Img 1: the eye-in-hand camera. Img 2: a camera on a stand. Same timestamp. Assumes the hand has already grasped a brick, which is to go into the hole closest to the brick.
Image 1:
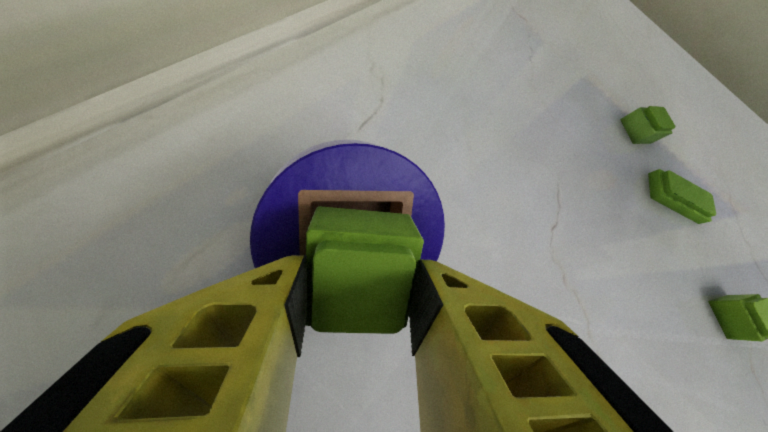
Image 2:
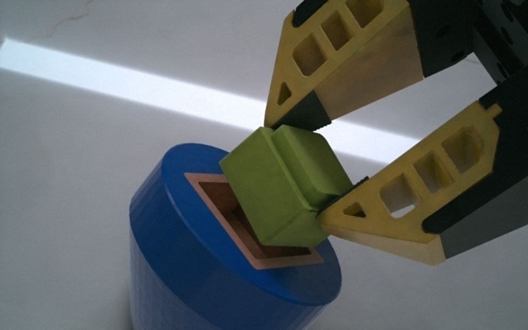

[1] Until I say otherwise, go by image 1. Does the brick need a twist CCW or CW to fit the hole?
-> It needs a 3° twist CCW.

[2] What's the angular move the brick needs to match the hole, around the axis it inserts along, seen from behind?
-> 3 degrees counterclockwise
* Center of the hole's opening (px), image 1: (356, 244)
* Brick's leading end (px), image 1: (360, 251)
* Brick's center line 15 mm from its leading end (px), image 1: (361, 276)
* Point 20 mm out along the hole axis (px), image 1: (368, 271)
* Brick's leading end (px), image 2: (267, 205)
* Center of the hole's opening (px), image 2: (256, 218)
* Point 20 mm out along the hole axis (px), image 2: (293, 175)
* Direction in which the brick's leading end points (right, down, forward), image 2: [-0.70, 0.59, 0.41]
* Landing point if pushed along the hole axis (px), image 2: (256, 218)
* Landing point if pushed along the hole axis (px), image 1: (357, 244)

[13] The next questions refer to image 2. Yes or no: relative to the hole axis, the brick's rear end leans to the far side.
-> No

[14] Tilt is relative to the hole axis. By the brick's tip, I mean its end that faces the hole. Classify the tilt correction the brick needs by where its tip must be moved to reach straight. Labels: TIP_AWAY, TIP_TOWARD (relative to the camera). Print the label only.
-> TIP_TOWARD
